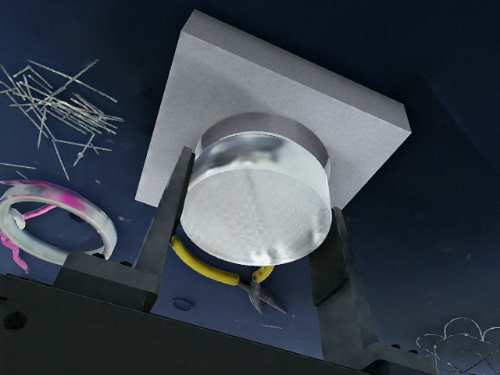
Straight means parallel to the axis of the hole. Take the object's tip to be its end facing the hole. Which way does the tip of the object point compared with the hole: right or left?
Left
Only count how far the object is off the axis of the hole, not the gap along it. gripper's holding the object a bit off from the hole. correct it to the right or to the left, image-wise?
to the right
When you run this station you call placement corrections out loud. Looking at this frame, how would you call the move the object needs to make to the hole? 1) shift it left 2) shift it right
2
